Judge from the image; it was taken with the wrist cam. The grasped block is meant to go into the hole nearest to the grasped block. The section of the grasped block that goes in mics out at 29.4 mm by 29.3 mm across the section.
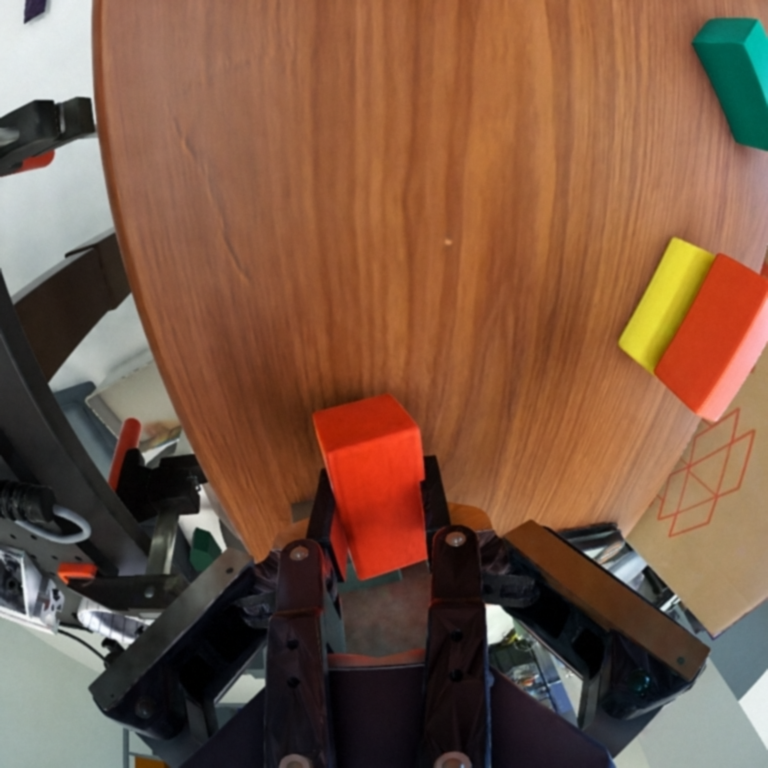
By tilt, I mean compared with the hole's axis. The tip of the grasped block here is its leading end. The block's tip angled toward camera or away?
toward

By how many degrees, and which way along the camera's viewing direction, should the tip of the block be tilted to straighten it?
12° away from the camera

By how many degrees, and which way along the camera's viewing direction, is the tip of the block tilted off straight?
12° toward the camera

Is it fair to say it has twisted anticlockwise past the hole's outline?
Yes

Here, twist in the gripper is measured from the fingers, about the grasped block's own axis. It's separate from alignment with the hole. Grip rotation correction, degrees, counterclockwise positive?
-17°

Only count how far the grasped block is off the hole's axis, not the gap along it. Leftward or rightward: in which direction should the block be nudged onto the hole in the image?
Leftward

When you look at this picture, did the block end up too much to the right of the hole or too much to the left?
right
